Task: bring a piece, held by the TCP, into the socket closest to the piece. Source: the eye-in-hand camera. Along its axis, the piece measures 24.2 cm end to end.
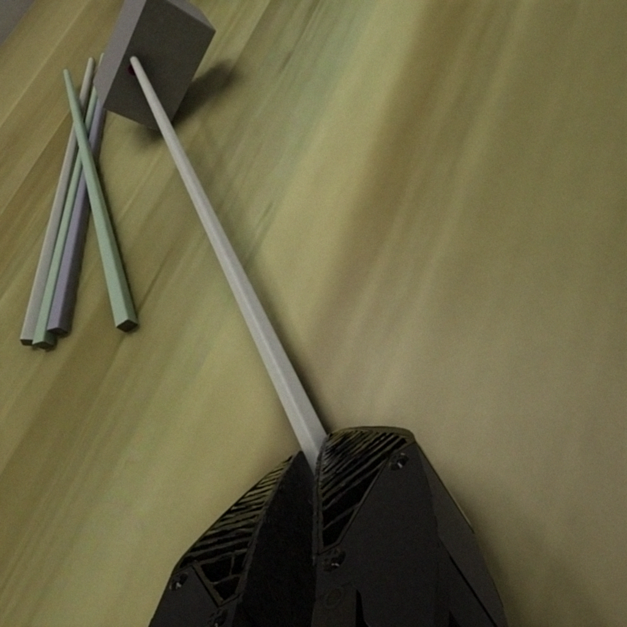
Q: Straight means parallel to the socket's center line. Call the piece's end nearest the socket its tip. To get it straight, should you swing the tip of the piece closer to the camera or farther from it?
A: farther
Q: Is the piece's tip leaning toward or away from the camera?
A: It's leaning toward the camera.
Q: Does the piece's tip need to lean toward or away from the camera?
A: It needs to lean away from the camera.
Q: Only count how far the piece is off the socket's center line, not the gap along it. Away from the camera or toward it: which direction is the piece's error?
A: Toward the camera.
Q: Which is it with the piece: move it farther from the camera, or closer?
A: Move it farther from the camera, 5 mm.
